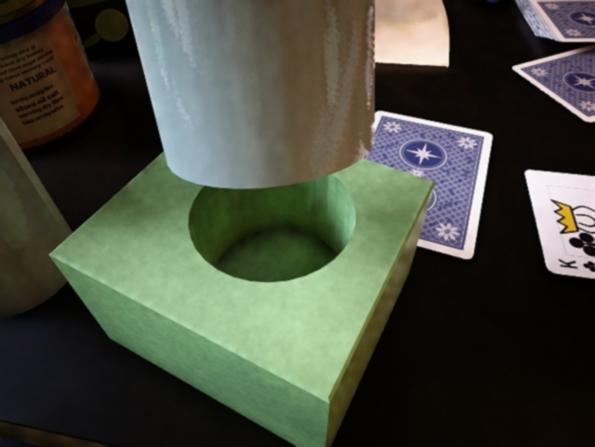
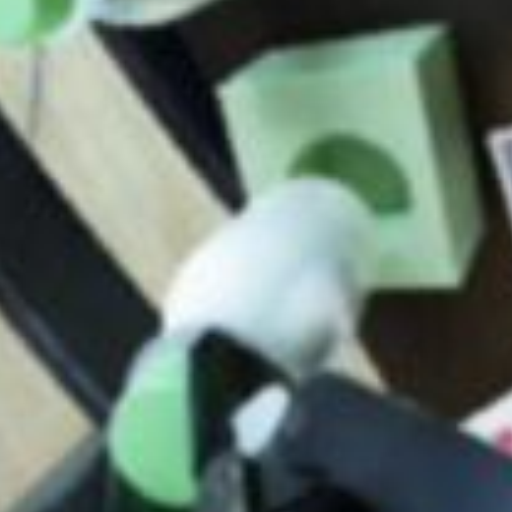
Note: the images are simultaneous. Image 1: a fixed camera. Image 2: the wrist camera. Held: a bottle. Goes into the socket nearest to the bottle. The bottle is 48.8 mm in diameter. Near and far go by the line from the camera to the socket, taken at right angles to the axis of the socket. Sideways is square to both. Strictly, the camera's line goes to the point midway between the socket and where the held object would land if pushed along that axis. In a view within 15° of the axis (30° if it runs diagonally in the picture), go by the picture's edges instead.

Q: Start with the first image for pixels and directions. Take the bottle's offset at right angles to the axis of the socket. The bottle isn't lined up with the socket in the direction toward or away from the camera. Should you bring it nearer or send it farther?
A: Farther
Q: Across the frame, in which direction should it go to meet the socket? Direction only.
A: left
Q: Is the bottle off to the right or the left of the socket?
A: It's off to the right.
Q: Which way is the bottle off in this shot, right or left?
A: It's off to the right.
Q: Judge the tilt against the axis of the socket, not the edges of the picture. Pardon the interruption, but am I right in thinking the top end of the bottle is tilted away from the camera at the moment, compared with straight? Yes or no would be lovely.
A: Yes
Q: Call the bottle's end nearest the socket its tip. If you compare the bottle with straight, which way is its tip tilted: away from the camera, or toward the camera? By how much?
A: Toward the camera, 19 degrees
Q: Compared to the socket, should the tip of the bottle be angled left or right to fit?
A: Left.
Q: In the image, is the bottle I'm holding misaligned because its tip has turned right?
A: Yes
